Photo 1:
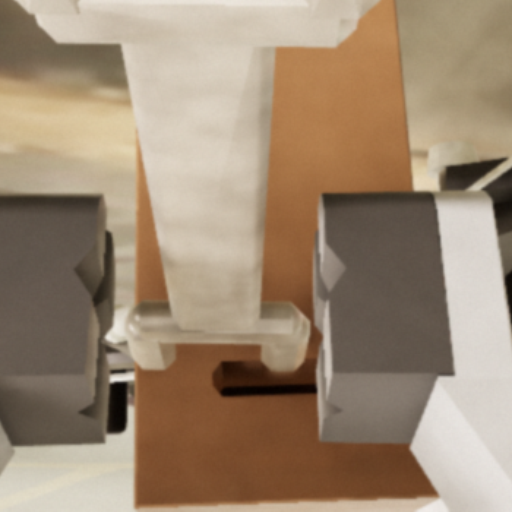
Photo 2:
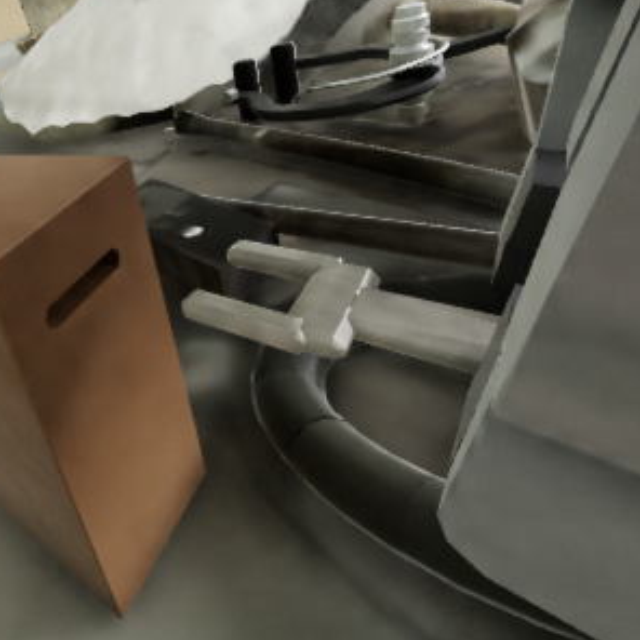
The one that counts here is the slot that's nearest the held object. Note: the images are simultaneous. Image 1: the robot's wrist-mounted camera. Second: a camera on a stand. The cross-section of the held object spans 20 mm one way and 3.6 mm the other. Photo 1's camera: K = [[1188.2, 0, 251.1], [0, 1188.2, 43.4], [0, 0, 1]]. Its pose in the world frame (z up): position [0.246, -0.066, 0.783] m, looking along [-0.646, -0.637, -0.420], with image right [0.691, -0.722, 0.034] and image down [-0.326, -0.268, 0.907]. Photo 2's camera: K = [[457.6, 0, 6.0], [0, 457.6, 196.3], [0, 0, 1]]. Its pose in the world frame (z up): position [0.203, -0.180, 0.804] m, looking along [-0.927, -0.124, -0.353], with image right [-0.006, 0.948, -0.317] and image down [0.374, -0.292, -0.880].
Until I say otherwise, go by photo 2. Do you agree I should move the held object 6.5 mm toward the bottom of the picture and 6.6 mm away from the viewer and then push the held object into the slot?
Not yet. That move goes the wrong way. Tilt the held object's tail end 2° toward the top of the picture, pivoting on its leading end. Twist it 3° anticlockwise, as seen from its tail end. Shift the held object 6.5 mm toward the bottom of the picture and 6.6 mm toward the viewer. Then slide it straight in.
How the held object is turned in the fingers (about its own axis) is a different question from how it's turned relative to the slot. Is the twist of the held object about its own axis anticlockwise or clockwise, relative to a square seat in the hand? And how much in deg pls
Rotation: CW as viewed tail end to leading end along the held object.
clockwise, 1°
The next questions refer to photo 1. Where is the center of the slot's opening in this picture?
(291, 376)
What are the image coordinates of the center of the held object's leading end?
(218, 357)
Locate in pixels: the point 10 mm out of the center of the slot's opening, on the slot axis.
(294, 363)
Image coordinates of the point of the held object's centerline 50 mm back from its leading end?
(209, 214)
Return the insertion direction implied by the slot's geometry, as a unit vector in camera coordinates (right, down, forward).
[0.00, 0.42, 0.91]
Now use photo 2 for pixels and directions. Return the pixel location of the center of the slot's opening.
(85, 286)
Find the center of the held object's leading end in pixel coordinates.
(209, 275)
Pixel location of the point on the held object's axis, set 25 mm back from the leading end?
(422, 328)
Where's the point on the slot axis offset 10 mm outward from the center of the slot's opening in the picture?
(134, 300)
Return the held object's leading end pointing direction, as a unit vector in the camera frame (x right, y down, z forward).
[-0.66, -0.12, 0.74]
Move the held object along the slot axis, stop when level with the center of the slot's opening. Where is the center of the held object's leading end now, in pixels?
(114, 255)
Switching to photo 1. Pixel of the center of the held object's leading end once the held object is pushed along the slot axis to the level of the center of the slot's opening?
(221, 381)
